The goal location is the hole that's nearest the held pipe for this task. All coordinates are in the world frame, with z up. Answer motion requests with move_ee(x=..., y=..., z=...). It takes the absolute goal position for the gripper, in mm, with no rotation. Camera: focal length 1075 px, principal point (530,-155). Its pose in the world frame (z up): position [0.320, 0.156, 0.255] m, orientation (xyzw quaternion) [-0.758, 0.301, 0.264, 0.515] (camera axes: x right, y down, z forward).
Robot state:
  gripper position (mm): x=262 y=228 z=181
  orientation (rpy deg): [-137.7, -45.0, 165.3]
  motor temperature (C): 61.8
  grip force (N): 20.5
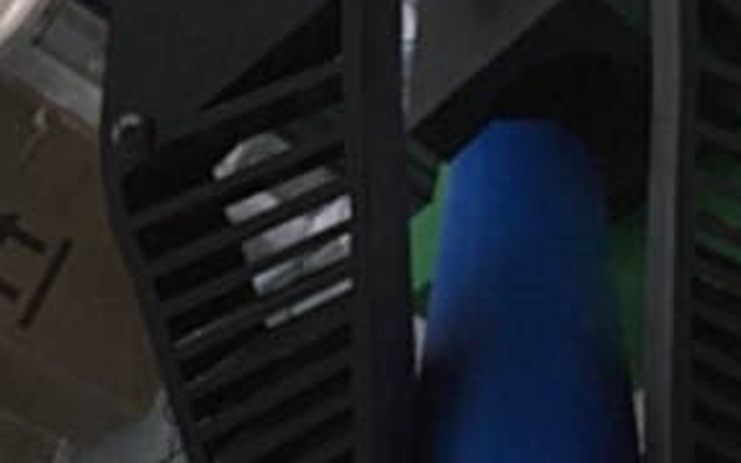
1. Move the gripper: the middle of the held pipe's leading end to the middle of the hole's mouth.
move_ee(x=272, y=233, z=178)
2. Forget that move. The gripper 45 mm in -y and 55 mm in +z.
move_ee(x=262, y=183, z=236)
